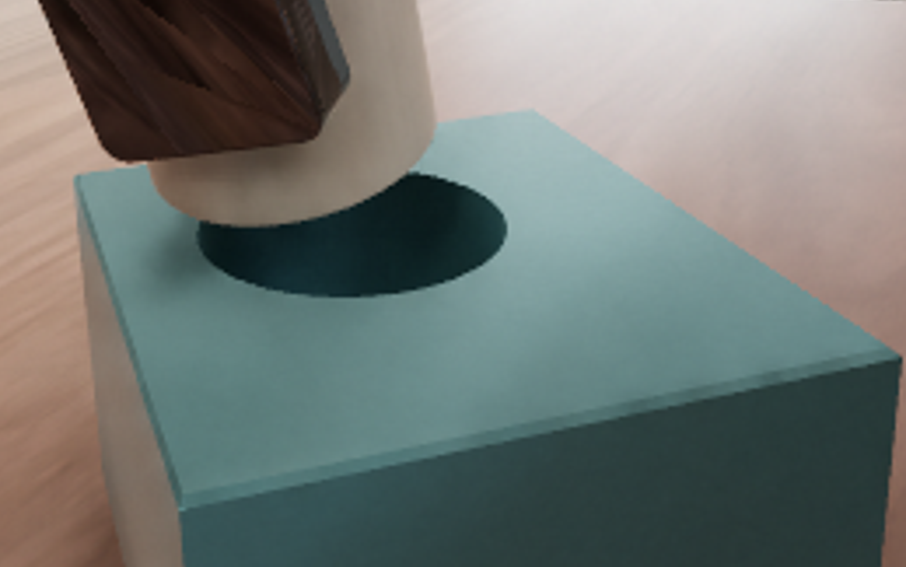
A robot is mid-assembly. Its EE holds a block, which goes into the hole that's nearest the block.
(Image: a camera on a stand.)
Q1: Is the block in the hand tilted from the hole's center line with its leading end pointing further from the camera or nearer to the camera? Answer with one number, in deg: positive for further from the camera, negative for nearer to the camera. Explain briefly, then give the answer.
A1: If it were straight, the block would be seen about 69° from end-on
It's seen about 59° from end-on
Its rear end leans 69 - 59 = 10° nearer to the camera, so its leading end points further from the camera
=> 10
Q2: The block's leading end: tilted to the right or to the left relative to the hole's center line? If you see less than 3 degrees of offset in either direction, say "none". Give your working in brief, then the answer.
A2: Leading end at (293, 141)
10 mm back along its center line: (272, 54)
If it were straight, that would be at (288, 45)
The difference has a component of 16.1 px to the left
At about 10.38 px/mm, that's 16.1 / 10.38 = 1.6 mm
Its rear end leans asin(1.6 / 10) = 9° that way, so its leading end points to the right
=> right
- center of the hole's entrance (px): (350, 225)
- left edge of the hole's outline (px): (197, 231)
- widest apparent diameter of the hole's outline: 309 px
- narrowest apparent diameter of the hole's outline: 129 px
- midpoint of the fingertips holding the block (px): (296, 36)
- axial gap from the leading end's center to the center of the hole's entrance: 8.3 mm
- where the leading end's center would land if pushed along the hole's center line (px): (296, 219)
